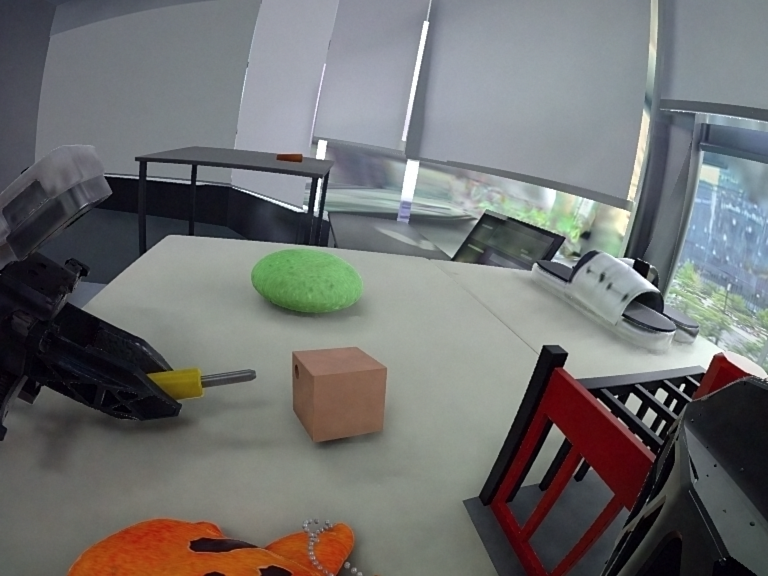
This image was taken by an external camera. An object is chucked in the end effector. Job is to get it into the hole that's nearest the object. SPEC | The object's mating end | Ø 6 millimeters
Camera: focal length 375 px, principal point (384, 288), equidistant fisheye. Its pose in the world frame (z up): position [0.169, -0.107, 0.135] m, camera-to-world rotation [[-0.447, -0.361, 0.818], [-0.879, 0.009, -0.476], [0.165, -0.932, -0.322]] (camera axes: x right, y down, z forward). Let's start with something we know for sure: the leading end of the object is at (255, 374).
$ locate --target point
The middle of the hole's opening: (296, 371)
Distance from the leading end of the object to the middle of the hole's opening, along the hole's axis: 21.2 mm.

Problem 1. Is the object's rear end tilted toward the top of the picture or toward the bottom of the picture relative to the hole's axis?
Down
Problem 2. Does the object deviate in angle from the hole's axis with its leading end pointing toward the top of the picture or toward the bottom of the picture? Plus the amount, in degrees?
4.8° up
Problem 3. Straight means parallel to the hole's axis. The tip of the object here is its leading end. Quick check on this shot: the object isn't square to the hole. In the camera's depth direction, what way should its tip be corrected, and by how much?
Away from the camera, 7.6°
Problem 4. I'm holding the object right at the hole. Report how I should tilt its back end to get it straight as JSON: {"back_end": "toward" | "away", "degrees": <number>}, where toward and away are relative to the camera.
{"back_end": "toward", "degrees": 7.6}
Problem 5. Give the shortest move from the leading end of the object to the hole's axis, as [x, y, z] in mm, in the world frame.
[-0.5, 0.0, -0.2]
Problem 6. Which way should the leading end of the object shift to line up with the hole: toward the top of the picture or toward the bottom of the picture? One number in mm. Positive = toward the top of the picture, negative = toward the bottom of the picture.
-0.5
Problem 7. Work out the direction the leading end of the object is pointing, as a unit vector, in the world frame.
[-0.06, -0.99, 0.14]
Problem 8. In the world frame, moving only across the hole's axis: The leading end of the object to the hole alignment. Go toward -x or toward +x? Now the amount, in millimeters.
0.5 mm -x
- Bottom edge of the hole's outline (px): (297, 379)
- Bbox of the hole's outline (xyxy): [294, 364, 298, 379]
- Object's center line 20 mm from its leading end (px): (217, 379)
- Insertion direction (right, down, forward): [0.88, -0.01, 0.48]
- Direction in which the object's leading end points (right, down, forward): [0.92, -0.12, 0.37]
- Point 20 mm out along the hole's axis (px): (258, 374)
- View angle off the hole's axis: 75.6°
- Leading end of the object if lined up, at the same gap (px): (256, 375)
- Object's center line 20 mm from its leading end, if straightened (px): (216, 376)
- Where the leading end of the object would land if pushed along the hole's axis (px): (296, 371)
